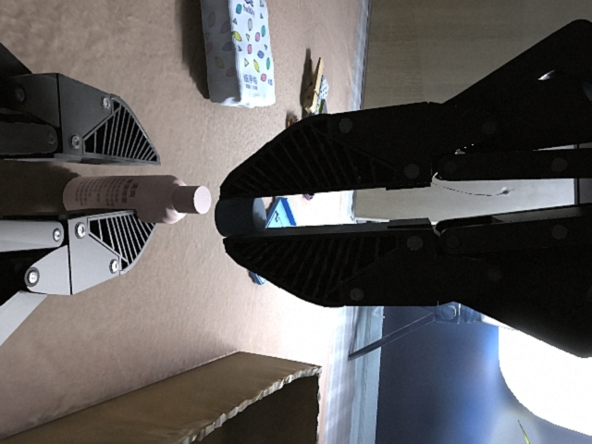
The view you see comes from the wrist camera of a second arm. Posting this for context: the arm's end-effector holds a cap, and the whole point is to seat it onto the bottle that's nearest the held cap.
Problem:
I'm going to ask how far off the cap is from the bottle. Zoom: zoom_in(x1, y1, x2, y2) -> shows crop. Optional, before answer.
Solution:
zoom_in(130, 140, 290, 300)
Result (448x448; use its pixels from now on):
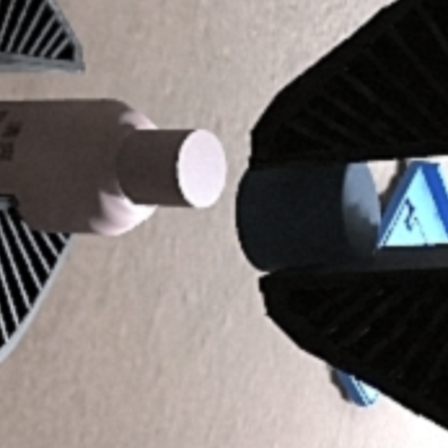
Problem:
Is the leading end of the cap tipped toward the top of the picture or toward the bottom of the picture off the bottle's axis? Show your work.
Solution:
Leading end at x=258, y=217
10 mm back along its center line: x=326, y=213
If it were straight, that would be at x=322, y=219
The difference has a component of 6.4 px toward the top of the picture
At about 7.53 px/mm, that's 6.4 / 7.53 = 0.8 mm
Its rear end leans asin(0.8 / 10) = 5° that way, so its leading end points toward the bottom of the picture
Answer: Down
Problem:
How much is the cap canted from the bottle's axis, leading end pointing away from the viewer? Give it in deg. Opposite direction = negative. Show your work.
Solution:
Leading end at x=258, y=217
10 mm back along its center line: x=326, y=213
If it were straight, that would be at x=322, y=219
The difference has a component of 5.6 px away from the viewer
At about 3.97 px/mm, that's 5.6 / 3.97 = 1.4 mm
Its rear end leans asin(1.4 / 10) = 8° that way, so its leading end points toward the viewer
Answer: -8
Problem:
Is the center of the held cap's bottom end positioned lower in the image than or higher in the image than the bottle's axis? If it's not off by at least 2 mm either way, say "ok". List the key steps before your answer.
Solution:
Leading end at x=258, y=217, bottle at x=202, y=168
Gap along the axis ≈ 14.4 mm
Pushed straight on, it lands at x=174, y=214
Its miss has a component of 46.3 px toward the bottom of the picture
Scale that way ≈ 6.96 px/mm
Offset = 46.3 / 6.96 = 6.7 mm
Answer: Lower
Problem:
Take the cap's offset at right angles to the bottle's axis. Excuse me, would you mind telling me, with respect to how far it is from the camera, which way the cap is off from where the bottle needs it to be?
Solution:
Too near the camera
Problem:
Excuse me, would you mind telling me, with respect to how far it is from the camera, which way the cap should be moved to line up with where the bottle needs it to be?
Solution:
Farther from the camera
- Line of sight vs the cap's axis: 63 deg
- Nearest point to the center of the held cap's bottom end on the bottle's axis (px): x=285, y=169
